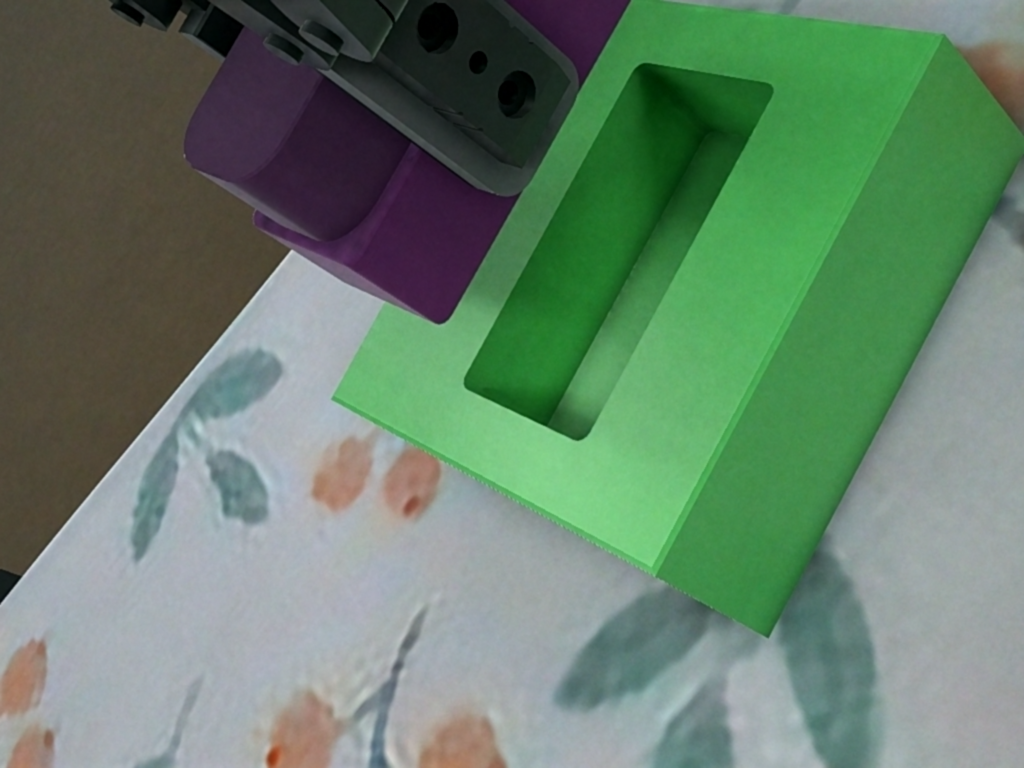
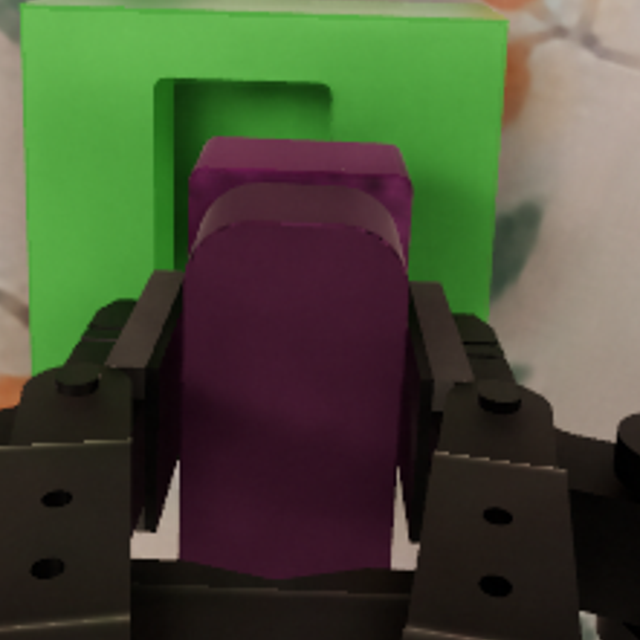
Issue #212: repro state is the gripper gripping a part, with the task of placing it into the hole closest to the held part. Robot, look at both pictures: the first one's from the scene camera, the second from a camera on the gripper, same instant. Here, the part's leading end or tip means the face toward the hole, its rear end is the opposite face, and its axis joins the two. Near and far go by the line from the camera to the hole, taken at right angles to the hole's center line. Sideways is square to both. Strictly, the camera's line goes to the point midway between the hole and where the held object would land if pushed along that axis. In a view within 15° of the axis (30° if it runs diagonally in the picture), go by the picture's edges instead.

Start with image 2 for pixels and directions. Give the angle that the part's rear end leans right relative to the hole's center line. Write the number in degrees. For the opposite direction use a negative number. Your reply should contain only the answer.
1
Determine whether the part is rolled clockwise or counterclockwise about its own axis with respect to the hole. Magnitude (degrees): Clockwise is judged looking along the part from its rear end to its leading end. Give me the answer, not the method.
Clockwise, 1 deg
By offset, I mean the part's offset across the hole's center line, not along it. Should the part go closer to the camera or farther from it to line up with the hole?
Closer
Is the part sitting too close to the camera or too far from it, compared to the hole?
Too far
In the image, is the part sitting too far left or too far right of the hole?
Right
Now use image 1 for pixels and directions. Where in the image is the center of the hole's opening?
(612, 241)
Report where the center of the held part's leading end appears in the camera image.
(488, 130)
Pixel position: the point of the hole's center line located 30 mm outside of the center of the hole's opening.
(495, 148)
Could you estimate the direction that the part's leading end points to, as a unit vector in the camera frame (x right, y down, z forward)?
[0.64, 0.41, 0.65]
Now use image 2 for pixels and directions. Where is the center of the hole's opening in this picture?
(240, 248)
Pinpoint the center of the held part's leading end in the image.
(295, 325)
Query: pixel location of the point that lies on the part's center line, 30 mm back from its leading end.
(291, 416)
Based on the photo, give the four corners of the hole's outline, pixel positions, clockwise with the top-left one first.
(153, 77), (332, 82), (321, 408), (154, 402)
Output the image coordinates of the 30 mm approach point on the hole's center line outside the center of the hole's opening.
(222, 311)
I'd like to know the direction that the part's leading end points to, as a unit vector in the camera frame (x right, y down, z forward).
[-0.01, -0.21, 0.98]
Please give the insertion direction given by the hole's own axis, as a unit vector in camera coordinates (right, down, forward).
[0.01, -0.20, 0.98]
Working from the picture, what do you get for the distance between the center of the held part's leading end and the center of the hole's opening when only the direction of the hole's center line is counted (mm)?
24.2 mm
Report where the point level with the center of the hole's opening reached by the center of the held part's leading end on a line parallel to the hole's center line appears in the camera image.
(300, 273)
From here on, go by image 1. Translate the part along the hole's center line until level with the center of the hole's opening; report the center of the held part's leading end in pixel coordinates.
(580, 204)
